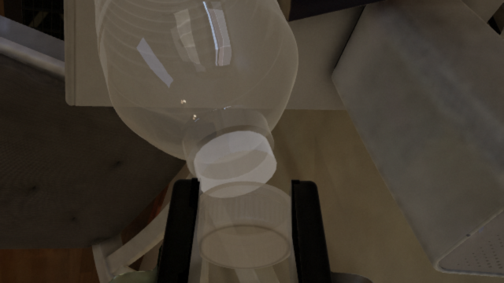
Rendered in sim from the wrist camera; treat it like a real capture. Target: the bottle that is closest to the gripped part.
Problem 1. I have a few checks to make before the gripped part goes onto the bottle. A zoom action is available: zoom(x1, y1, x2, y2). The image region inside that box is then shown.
zoom(130, 70, 310, 250)
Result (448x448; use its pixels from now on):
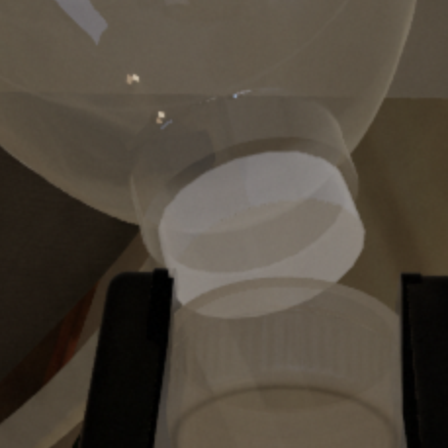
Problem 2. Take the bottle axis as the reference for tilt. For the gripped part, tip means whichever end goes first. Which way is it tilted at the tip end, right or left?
right
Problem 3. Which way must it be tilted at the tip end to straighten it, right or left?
left
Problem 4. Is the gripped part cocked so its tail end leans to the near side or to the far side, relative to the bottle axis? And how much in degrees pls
7 degrees to the near side
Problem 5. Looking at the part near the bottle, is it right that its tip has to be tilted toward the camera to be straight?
Yes
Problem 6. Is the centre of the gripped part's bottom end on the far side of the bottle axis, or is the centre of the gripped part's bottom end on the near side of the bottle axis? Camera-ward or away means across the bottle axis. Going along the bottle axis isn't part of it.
Far side
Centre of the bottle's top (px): [269, 263]
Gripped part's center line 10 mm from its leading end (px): [284, 432]
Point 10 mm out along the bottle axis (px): [294, 341]
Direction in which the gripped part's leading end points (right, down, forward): [0.00, -0.74, 0.67]
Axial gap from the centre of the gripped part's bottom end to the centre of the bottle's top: 6.2 mm
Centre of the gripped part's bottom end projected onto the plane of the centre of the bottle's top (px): [271, 303]
